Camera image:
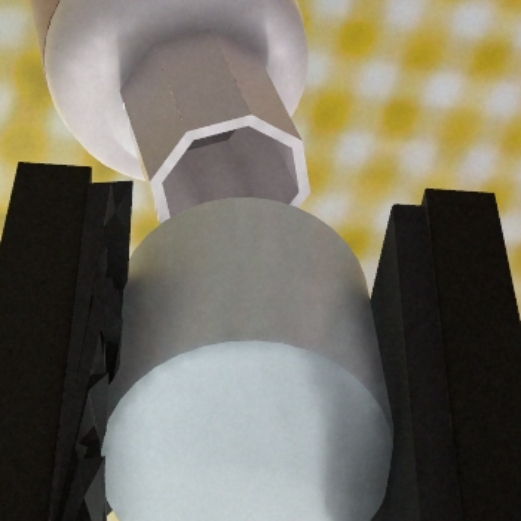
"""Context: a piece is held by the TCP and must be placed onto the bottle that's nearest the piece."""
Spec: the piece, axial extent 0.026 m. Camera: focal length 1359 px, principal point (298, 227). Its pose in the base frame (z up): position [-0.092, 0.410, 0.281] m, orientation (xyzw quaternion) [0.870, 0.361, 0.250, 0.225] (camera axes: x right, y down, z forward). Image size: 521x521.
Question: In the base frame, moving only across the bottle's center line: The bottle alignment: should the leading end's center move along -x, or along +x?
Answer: +x

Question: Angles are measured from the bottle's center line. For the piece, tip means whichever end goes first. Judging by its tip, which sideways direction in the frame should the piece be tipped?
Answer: Left

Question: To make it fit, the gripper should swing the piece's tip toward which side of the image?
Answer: Left

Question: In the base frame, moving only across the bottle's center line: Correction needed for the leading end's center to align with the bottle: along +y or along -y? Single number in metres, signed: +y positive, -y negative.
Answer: 0.0004

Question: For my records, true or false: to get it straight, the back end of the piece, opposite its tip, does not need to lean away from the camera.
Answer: False

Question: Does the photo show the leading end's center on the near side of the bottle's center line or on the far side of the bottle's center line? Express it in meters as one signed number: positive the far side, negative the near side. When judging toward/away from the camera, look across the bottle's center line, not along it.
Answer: -0.0077

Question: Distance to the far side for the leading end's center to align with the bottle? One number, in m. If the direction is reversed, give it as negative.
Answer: 0.0077

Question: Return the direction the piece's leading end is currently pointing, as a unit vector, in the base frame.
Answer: [0.26, 0.07, -0.96]

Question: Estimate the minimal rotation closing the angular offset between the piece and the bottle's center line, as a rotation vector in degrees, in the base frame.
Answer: [-4, 15, 0]
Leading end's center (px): (243, 308)
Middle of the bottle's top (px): (231, 188)
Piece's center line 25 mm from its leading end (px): (247, 460)
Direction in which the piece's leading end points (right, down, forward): [-0.05, -0.47, 0.88]
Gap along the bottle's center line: 0.0300 m
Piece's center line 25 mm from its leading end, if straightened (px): (311, 485)
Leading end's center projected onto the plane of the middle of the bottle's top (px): (182, 152)
